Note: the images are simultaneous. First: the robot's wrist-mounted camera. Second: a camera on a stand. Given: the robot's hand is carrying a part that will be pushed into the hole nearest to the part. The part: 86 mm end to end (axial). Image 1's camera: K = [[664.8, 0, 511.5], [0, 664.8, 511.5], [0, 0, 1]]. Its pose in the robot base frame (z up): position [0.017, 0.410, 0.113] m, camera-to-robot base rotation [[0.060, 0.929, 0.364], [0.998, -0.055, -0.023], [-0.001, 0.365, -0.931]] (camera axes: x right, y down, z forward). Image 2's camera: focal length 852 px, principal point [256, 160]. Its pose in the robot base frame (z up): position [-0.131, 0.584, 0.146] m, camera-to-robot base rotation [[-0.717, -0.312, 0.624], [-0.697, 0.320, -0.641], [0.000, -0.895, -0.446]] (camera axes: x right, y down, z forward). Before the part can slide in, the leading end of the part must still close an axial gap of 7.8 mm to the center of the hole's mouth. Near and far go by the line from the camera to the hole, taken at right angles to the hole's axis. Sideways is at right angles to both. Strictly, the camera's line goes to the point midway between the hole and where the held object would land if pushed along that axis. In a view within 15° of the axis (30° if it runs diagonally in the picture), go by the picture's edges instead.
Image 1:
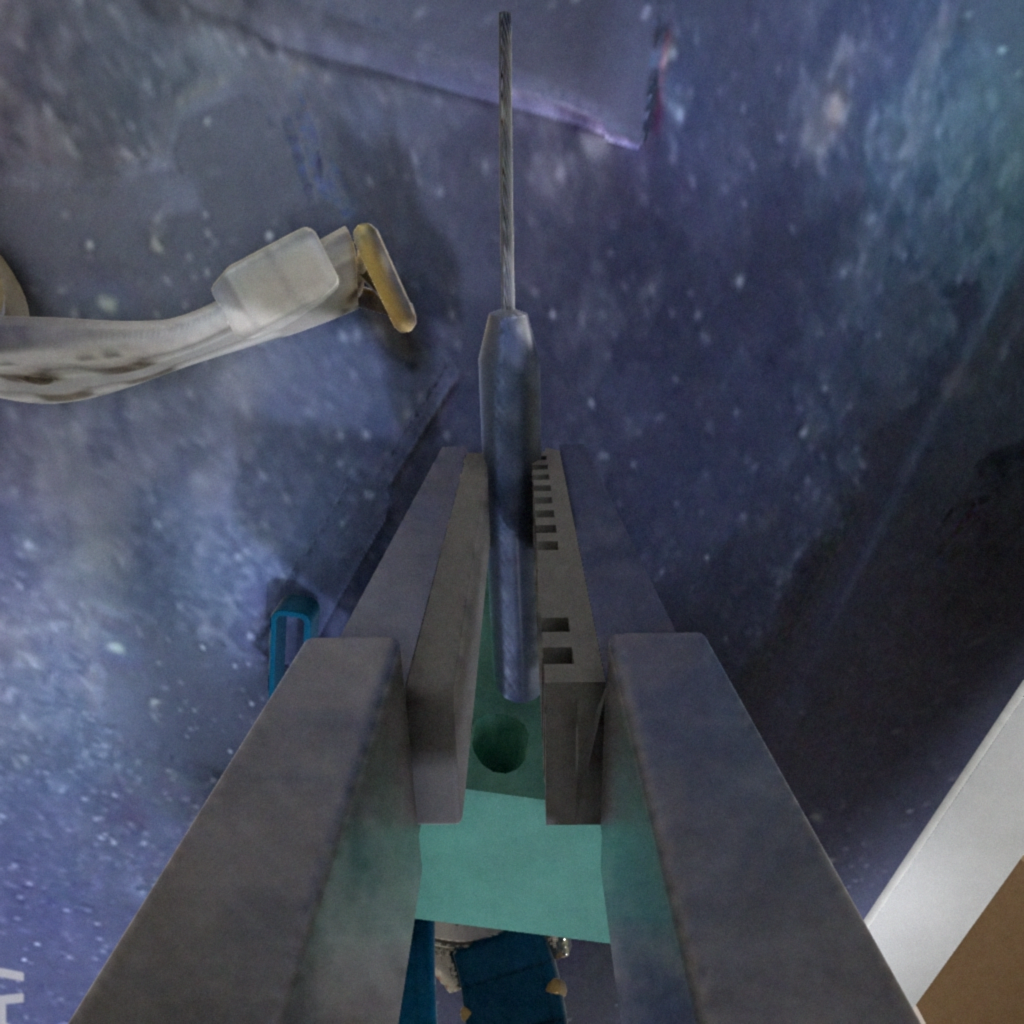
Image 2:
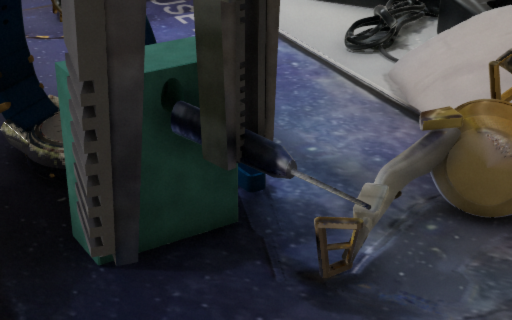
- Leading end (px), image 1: [520, 680]
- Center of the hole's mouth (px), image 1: [500, 741]
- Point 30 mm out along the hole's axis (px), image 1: [536, 565]
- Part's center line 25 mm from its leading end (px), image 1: [516, 531]
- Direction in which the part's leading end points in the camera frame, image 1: [0.03, 0.93, 0.37]
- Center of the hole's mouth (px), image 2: [172, 95]
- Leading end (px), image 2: [178, 116]
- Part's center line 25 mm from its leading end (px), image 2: [227, 138]
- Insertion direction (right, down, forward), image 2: [-0.54, -0.38, 0.75]
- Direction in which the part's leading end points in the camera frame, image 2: [-0.70, -0.32, 0.64]
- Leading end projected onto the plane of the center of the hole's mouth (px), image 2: [168, 109]
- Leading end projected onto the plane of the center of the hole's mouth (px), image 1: [512, 721]

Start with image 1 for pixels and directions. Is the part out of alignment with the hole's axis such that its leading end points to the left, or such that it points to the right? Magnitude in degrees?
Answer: Right, 11 degrees

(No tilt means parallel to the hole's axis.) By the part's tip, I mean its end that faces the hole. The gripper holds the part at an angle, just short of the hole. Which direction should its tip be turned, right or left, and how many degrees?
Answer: Left, 11 degrees

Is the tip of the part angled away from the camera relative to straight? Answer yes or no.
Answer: yes

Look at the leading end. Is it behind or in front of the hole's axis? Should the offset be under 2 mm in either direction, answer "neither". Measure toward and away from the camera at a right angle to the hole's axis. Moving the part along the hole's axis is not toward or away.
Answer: Behind

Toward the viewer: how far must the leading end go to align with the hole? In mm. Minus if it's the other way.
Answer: +5.2

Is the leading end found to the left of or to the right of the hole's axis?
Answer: Right

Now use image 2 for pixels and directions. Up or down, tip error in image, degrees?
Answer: Down 8°

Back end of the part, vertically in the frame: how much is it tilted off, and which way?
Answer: 8°, up

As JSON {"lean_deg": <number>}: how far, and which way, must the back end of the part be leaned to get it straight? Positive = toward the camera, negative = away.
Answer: {"lean_deg": 8}

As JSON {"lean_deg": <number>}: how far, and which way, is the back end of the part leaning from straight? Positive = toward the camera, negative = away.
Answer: {"lean_deg": -8}
